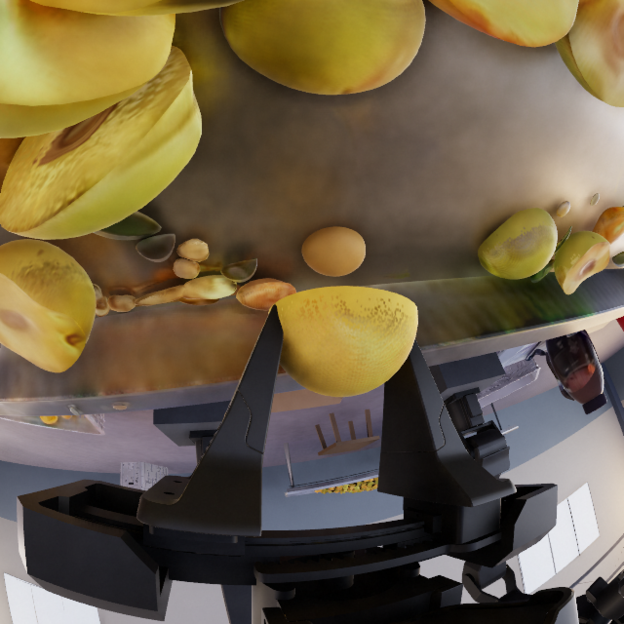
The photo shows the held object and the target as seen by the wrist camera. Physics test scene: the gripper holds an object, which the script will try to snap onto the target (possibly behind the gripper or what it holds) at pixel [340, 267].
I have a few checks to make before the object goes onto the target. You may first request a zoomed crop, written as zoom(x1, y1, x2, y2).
zoom(230, 210, 450, 430)
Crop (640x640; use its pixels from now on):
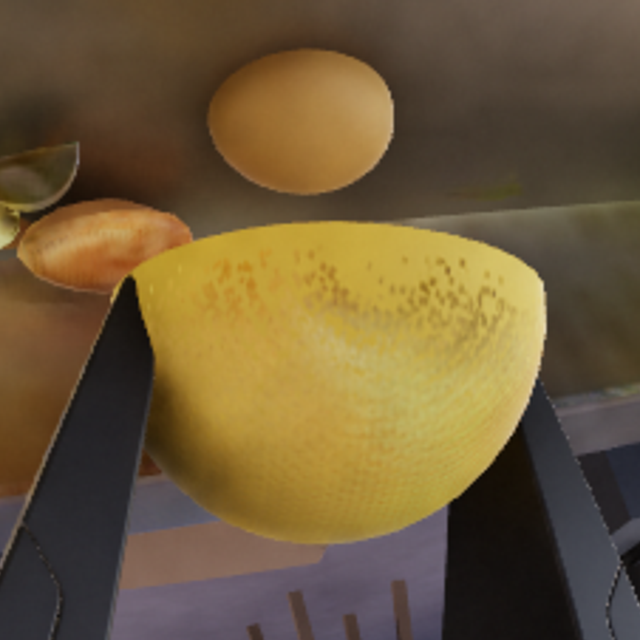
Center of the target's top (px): [319, 166]
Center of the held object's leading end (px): [329, 318]
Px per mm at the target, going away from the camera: 4.0
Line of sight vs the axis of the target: 49.3°
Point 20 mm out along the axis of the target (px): [351, 264]
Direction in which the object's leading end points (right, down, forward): [0.06, -0.93, 0.36]
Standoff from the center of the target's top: 32.1 mm
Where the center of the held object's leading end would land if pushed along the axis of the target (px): [280, 149]
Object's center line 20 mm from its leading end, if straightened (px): [366, 451]

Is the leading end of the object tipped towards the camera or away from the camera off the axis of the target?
Towards

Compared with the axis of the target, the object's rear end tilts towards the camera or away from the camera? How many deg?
9.8° away

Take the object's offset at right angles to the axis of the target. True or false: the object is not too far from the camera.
True

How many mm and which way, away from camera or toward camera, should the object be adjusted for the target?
6.7 mm away from the camera.

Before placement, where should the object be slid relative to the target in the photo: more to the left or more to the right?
It should be slid more to the right.

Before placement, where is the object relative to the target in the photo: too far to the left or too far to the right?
It's too far to the left.

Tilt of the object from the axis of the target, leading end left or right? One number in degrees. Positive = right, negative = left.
+16.6

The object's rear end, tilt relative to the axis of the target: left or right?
Left
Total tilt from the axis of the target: 19.2°
